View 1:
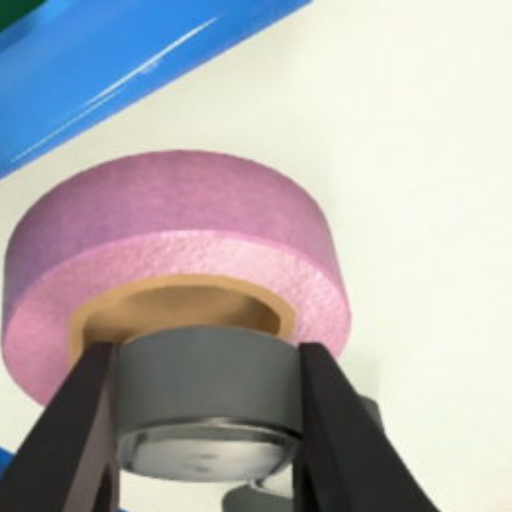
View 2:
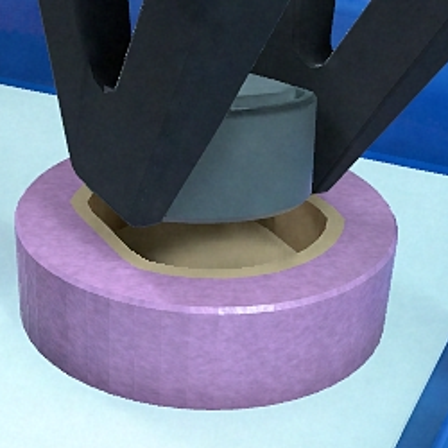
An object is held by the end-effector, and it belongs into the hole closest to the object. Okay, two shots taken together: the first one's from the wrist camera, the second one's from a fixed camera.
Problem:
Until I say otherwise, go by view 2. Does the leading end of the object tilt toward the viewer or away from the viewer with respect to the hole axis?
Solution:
toward
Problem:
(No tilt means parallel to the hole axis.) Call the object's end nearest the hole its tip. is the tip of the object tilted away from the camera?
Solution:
no
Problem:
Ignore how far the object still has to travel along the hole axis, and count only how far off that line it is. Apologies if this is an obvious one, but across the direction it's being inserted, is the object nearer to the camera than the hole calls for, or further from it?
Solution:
nearer
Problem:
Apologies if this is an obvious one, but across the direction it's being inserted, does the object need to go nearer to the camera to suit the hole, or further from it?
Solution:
further
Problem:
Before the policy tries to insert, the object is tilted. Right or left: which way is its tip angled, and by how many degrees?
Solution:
Right, 2 degrees
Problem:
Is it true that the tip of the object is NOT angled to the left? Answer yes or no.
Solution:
yes
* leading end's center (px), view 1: (206, 364)
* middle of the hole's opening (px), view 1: (178, 353)
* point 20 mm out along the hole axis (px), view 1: (191, 483)
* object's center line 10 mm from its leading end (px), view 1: (206, 435)
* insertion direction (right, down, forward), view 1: [-0.09, -0.85, 0.53]
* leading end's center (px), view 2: (197, 196)
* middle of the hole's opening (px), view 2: (206, 210)
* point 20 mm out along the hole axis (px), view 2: (214, 56)
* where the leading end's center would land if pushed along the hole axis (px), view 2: (196, 224)
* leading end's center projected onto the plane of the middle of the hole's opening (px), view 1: (203, 341)
